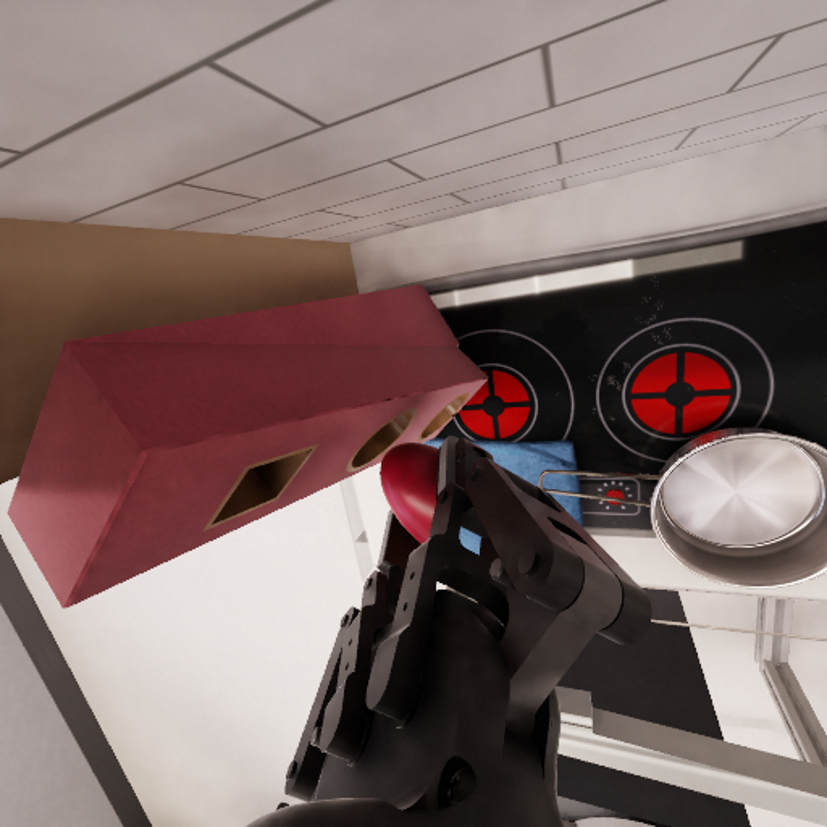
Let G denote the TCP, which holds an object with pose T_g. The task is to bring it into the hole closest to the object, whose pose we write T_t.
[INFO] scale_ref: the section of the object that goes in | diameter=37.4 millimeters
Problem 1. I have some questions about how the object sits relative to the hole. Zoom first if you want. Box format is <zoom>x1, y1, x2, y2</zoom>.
<zoom>300, 370, 470, 540</zoom>
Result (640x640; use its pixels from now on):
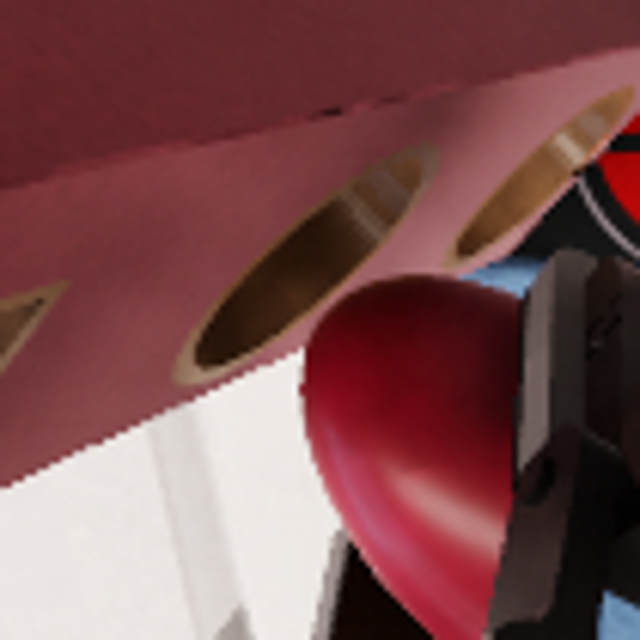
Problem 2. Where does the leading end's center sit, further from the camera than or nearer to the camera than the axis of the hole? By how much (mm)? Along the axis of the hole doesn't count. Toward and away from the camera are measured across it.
Hard to tell from this view: somewhere between 18 mm nearer and 4 mm nearer. I'd look again from closer, or from another side.
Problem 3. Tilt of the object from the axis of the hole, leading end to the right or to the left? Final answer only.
Left
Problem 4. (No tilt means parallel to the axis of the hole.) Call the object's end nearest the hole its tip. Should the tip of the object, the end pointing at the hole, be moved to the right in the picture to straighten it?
Yes
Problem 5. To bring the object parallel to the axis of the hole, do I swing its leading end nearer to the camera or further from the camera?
Further
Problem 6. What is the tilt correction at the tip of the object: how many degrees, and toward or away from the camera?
8° away from the camera
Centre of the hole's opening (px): (311, 266)
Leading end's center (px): (326, 311)
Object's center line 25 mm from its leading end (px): (484, 452)
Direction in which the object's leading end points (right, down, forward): [-0.75, -0.66, 0.08]
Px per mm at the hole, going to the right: 7.9
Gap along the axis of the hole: 8 mm
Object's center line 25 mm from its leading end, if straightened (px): (467, 469)
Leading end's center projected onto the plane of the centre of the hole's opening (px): (281, 261)
